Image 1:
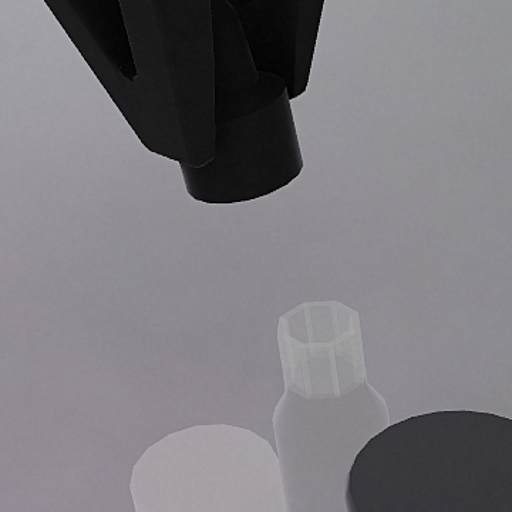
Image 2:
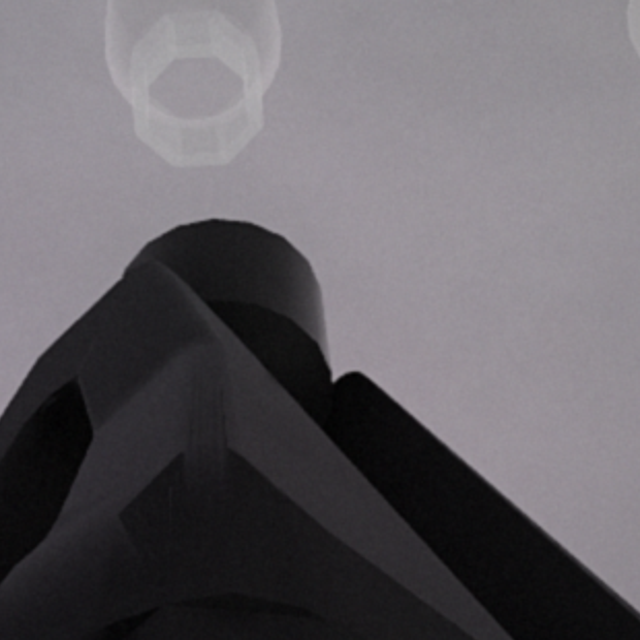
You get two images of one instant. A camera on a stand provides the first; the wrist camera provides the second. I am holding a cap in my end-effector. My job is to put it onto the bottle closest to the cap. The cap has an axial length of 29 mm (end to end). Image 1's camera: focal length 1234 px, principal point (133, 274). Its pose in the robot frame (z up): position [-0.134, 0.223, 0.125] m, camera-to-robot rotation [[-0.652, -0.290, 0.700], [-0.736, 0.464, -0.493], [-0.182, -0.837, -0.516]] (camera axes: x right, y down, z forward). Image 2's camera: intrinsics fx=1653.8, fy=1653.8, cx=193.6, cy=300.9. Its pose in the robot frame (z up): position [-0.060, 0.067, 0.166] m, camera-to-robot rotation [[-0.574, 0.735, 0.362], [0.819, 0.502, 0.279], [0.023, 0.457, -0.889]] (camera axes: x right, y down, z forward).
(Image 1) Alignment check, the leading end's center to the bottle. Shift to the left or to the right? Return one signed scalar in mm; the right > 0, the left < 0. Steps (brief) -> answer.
Leading end at (244, 175), bottle at (317, 323)
Gap along the axis ≈ 29.0 mm
Pushed straight on, it lands at (268, 328)
Its miss has a component of 49.3 px to the left
Scale that way ≈ 6.08 px/mm
Offset = 49.3 / 6.08 = 8.1 mm
So: 8.1
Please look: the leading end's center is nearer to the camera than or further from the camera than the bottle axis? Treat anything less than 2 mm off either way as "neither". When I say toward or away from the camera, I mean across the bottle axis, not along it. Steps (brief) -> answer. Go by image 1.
Image 1: leading end at (244, 175), bottle at (317, 323)
Image 2: leading end at (218, 308), bottle at (198, 106)
Let g be the gap along the axis, d the offset away from image 1's camera, and s the offset to the right in image 1
s ≈ -8.1 mm
In image 1 it looks 24.1 mm out along the axis: 0.82 g + 0.57 d + 0.01 s = 24.1
In image 2 it looks 0.5 mm across the axis (right is positive): -0.99 d - 0.13 s = 0.5
Solving: g = 29.1 mm, d = 0.6 mm
So: neither
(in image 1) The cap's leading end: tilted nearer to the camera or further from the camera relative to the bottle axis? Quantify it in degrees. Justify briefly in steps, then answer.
Leading end at (244, 175)
10 mm back along its center line: (229, 116)
If it were straight, that would be at (235, 116)
The difference has a component of 0.9 px further from the camera
At about 2.81 px/mm, that's 0.9 / 2.81 = 0.3 mm
Its rear end leans asin(0.3 / 10) = 2° that way, so its leading end points nearer to the camera
So: Nearer, 2°
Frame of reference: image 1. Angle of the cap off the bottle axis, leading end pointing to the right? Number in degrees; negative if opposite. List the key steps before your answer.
Leading end at (244, 175)
10 mm back along its center line: (229, 116)
If it were straight, that would be at (235, 116)
The difference has a component of 6.3 px to the left
At about 6.69 px/mm, that's 6.3 / 6.69 = 0.9 mm
Its rear end leans asin(0.9 / 10) = 5° that way, so its leading end points to the right
So: 5
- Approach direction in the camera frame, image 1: [0.18, 0.84, 0.52]
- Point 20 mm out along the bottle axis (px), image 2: (204, 184)
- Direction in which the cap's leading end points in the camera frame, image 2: [-0.01, -0.54, 0.84]
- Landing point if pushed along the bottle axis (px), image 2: (208, 179)
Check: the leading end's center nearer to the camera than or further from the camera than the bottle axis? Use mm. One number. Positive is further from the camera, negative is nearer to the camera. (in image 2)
8.1
